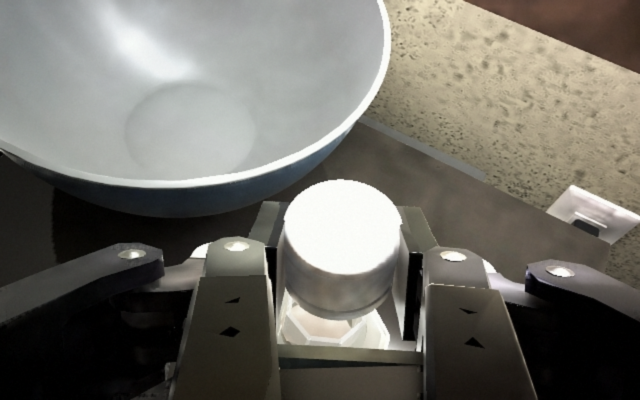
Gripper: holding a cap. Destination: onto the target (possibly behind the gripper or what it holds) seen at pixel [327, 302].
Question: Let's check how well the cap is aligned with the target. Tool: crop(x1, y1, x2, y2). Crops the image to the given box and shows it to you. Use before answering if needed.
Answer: crop(190, 150, 420, 380)
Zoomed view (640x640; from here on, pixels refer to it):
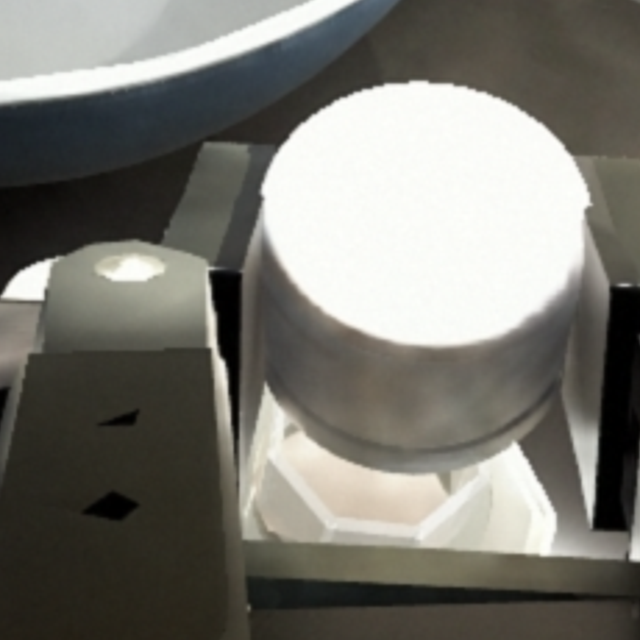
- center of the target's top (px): (383, 424)
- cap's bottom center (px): (414, 328)
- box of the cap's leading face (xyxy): [257, 199, 571, 475]
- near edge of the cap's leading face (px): (361, 468)
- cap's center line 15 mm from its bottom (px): (421, 249)
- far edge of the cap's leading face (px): (461, 204)
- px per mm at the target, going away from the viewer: 8.4
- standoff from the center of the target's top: 20.4 mm
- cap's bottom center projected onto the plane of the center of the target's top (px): (385, 406)
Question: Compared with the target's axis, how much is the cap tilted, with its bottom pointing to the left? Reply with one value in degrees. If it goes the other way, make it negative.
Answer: -7
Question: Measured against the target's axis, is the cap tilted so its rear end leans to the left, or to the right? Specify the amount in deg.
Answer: left, 7 degrees
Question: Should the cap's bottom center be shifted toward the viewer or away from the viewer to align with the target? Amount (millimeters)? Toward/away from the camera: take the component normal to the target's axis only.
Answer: toward, 2.1 mm
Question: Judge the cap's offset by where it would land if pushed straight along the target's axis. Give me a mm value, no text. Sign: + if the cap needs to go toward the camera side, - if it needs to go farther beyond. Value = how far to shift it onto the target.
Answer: 2.1
